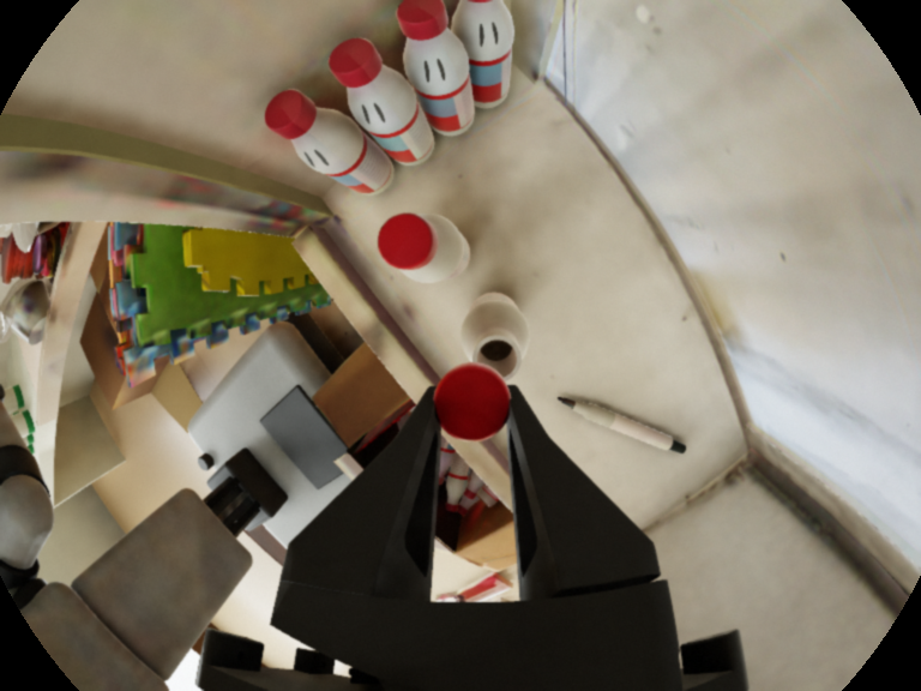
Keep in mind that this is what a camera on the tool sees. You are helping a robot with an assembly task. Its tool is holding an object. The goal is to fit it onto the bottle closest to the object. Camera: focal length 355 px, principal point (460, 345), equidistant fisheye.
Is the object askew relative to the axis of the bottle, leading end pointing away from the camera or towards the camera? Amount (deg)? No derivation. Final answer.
away, 13 deg
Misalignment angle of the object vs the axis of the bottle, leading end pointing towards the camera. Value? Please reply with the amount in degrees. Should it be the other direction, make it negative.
-13
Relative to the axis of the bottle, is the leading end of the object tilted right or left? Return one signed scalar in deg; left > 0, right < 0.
+1
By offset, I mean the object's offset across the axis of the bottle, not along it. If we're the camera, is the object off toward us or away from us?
away from us
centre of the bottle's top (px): (497, 359)
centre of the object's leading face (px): (472, 398)
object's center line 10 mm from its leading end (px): (472, 402)
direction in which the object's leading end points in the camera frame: [0.05, 0.01, 1.00]
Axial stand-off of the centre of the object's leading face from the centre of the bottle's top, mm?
Can't tell exactly when looking along the axis: probably 27 to 43 mm. A look from the side would settle it.
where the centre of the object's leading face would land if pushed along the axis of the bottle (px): (476, 371)
